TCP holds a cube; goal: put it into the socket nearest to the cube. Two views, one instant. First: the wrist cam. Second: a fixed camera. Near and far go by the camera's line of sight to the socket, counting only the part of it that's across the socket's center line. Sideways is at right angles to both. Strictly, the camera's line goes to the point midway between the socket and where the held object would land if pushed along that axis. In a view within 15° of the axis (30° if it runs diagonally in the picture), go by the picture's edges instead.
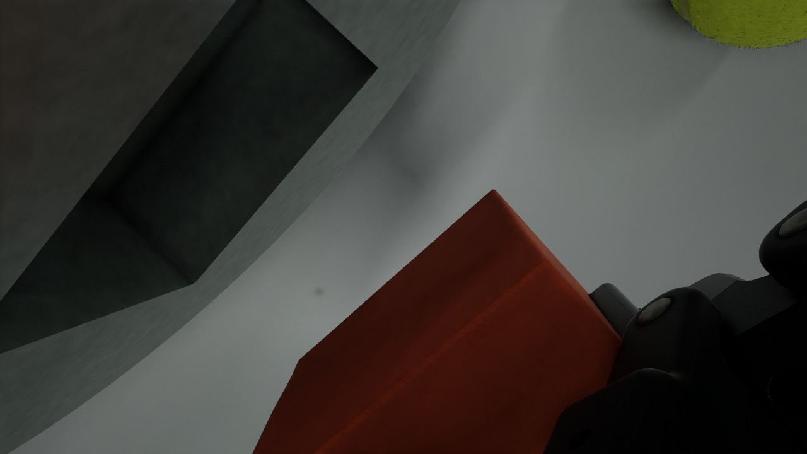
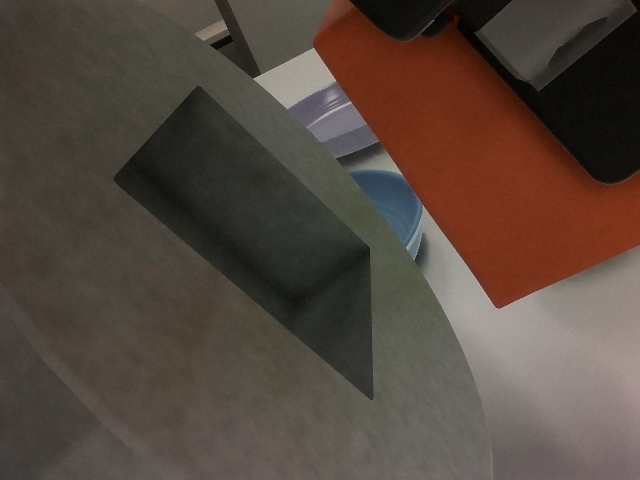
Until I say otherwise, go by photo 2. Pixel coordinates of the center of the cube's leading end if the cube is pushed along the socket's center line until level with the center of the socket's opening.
[288, 235]
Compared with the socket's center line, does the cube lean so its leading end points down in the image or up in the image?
Up
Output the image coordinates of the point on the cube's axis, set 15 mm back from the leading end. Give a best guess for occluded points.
[475, 87]
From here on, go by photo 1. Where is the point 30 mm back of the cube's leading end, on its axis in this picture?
[490, 439]
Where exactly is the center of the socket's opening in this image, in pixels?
[217, 181]
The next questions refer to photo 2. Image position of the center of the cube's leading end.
[412, 125]
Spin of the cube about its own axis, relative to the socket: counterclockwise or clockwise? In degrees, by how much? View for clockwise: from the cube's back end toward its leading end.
Counterclockwise, 0.6 deg
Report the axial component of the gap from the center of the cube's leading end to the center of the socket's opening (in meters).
0.0384 m
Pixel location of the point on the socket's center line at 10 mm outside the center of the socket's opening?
[304, 195]
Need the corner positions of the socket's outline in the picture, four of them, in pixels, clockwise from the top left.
[198, 84], [370, 247], [373, 402], [111, 179]
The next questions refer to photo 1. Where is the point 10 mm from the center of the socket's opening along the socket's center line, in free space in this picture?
[258, 220]
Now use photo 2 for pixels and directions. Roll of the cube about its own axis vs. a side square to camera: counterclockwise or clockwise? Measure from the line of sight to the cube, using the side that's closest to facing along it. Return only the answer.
Counterclockwise
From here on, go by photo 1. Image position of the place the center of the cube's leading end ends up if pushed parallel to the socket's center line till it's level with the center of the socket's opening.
[227, 181]
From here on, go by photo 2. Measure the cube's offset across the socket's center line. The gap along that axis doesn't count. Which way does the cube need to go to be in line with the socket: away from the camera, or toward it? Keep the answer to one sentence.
It needs to go toward the camera.
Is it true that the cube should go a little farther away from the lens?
No
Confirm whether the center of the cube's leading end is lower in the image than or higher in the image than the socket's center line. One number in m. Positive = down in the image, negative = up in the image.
0.0043
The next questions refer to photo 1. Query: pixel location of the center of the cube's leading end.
[380, 326]
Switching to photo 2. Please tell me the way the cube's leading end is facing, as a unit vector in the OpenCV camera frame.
[-0.80, 0.45, 0.39]
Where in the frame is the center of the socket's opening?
[274, 222]
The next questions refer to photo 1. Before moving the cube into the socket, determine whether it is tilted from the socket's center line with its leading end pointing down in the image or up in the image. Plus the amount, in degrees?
Up, 2.4 deg
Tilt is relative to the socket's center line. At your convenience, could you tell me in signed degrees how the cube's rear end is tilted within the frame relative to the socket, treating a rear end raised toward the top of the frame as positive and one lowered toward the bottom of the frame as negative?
-2.4°
